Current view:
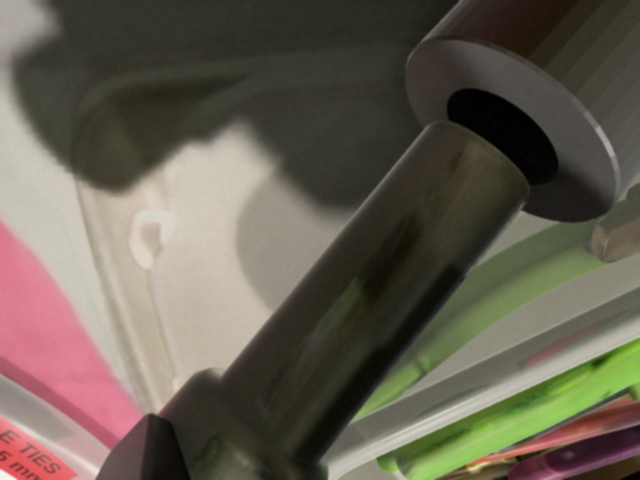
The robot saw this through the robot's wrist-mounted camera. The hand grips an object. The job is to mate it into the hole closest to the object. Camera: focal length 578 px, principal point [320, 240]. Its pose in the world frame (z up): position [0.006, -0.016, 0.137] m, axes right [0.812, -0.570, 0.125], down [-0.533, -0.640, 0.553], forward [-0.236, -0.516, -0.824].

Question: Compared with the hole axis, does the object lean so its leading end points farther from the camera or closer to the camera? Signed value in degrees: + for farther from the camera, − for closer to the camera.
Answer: -11
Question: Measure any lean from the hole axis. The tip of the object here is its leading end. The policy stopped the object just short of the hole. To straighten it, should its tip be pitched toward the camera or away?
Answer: Its tip should be pitched away from the camera.
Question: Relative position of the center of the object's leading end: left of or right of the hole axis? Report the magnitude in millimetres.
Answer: 0 mm
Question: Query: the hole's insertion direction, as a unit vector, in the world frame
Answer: [0.89, 0.00, -0.46]
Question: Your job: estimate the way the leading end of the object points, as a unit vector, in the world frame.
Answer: [0.93, 0.15, -0.34]
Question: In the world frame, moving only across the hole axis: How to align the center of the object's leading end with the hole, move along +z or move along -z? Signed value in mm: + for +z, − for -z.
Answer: 0
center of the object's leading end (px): [481, 157]
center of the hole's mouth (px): [499, 139]
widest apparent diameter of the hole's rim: 133 px
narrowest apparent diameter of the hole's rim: 66 px
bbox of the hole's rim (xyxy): [446, 88, 558, 185]
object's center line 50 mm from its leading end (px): [294, 387]
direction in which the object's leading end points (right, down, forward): [0.63, -0.78, -0.02]
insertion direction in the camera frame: [0.66, -0.73, 0.17]
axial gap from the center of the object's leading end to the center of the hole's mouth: 5 mm
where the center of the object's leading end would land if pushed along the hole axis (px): [497, 138]
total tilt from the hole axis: 11 degrees
